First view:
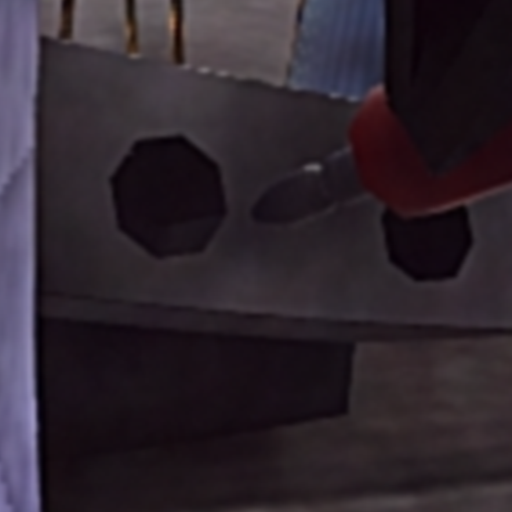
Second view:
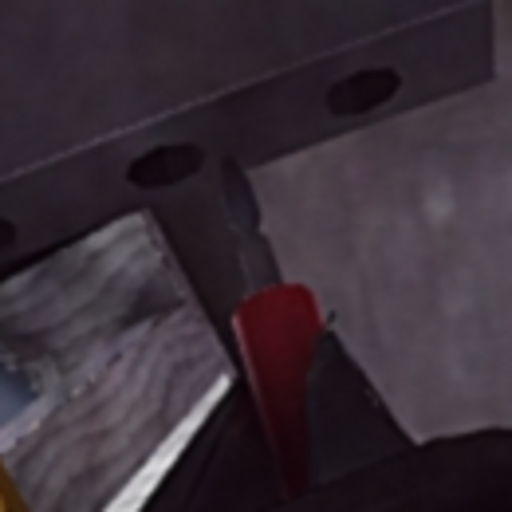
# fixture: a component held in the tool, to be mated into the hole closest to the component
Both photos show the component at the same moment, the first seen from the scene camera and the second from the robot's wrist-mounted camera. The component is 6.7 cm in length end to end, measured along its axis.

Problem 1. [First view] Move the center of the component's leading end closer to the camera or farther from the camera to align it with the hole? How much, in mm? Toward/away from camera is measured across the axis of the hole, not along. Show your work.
The first view: leading end at [259, 213], hole at [170, 196]
The second view: leading end at [226, 158], hole at [166, 166]
Let g be the gap along the axis, d the offset away from the first view's camera, and s the offset downward in the first view
s ≈ 4.6 mm
In the first view it looks 10.4 mm out along the axis: 0.42 g + 0.91 d - 0.03 s = 10.4
In the second view it looks 1.9 mm out along the axis: 0.88 g - 0.22 d + 0.42 s = 1.9
Solving: g = 2.6 mm, d = 10.4 mm
Answer: 10.4 mm closer

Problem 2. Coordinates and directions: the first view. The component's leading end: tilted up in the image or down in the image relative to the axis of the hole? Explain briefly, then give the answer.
Leading end at [259, 213]
30 mm back along its center line: [394, 156]
If it were straight, that would be at [394, 184]
The difference has a component of 27.3 px up in the image
At about 9.3 px/mm, that's 27.3 / 9.3 = 2.9 mm
Its back end leans asin(2.9 / 30) = 6° that way, so its leading end points down in the image
Answer: Down
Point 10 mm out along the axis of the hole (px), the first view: [204, 187]
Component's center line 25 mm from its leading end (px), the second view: [262, 270]
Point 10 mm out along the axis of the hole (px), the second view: [179, 211]
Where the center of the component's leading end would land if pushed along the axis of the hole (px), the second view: [222, 147]
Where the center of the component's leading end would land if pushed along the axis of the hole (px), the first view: [249, 215]

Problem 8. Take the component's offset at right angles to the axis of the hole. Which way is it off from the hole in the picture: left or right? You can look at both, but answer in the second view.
Right

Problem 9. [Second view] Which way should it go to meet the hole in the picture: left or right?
Left
